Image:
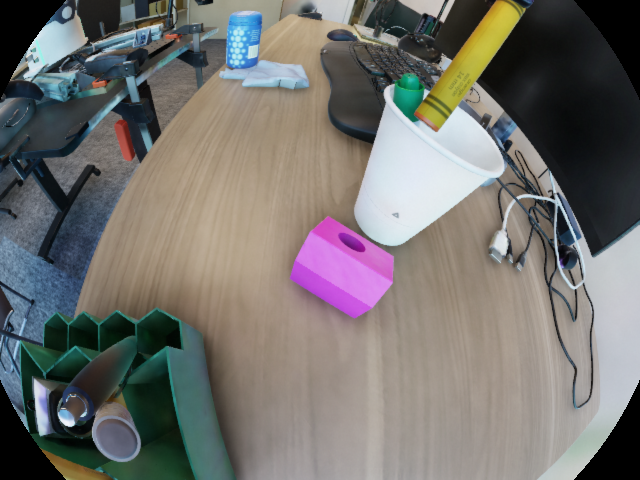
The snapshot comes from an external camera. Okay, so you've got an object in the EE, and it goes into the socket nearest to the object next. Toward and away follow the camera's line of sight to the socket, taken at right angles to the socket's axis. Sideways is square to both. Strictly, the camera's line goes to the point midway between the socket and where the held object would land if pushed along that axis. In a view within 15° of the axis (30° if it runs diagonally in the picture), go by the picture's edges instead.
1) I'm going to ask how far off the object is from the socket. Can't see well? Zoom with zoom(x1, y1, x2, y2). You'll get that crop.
zoom(200, 50, 520, 370)
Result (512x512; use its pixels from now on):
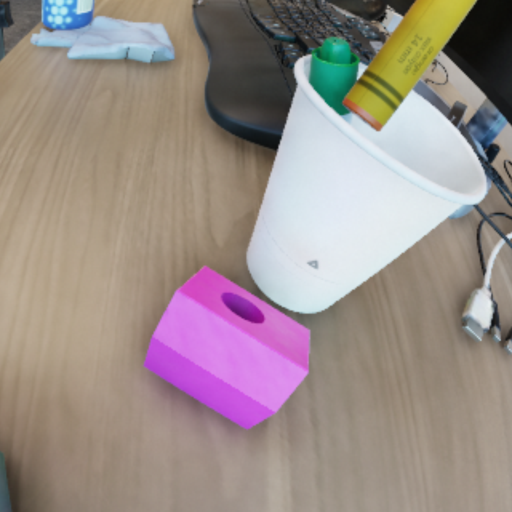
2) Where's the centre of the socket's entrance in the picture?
(243, 307)
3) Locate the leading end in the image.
(360, 118)
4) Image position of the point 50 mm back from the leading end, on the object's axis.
(439, 10)
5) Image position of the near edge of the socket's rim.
(237, 315)
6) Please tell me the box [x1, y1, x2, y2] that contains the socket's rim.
[220, 292, 264, 323]
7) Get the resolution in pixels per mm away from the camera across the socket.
1.0
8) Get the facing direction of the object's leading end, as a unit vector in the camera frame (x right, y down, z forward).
[-0.49, 0.67, 0.56]
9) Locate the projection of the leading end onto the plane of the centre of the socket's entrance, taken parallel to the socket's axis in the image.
(243, 311)
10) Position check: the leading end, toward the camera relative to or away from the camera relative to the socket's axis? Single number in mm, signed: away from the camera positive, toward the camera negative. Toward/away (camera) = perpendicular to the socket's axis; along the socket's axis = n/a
-3.0
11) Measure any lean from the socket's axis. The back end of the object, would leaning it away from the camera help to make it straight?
Yes
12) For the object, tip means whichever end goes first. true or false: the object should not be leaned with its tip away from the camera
true
